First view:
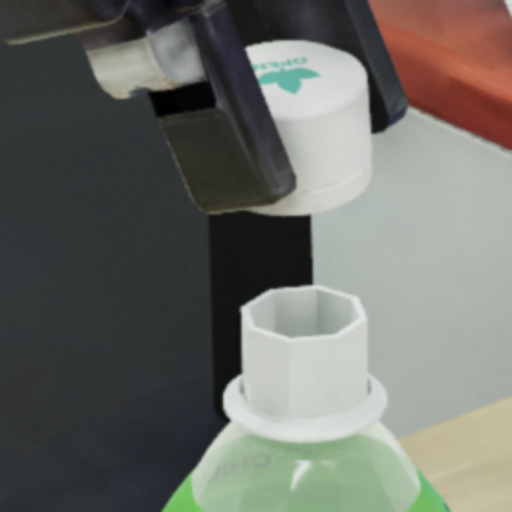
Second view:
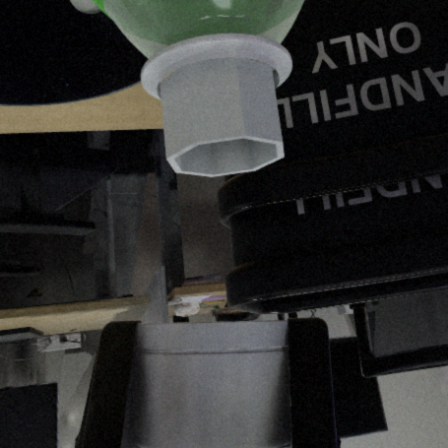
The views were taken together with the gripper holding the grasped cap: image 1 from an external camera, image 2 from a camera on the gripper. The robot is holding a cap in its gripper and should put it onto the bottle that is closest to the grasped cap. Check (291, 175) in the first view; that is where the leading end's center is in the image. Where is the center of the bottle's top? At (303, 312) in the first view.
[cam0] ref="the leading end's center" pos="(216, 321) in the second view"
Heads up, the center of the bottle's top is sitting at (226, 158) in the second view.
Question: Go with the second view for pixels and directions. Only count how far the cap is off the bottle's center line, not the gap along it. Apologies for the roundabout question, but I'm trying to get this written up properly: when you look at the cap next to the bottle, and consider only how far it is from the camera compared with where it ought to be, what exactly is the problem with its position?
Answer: It's too far from the camera
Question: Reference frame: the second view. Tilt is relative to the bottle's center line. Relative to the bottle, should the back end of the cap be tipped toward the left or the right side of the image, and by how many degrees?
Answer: Toward the right side, 6 degrees
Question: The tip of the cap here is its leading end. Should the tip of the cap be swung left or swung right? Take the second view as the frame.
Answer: It should be swung left.
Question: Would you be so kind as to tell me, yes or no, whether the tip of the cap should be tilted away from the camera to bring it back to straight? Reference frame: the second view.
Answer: Yes
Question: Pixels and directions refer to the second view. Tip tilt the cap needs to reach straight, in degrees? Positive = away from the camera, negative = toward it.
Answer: +4°
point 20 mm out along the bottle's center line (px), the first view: (302, 218)
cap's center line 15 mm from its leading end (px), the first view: (288, 104)
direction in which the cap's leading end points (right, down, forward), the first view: [0.04, 0.83, 0.56]
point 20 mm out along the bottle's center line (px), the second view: (238, 255)
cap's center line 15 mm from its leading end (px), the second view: (216, 406)
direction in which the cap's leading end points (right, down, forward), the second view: [-0.02, -0.96, 0.27]
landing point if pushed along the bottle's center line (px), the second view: (200, 164)
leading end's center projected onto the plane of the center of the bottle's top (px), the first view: (293, 326)
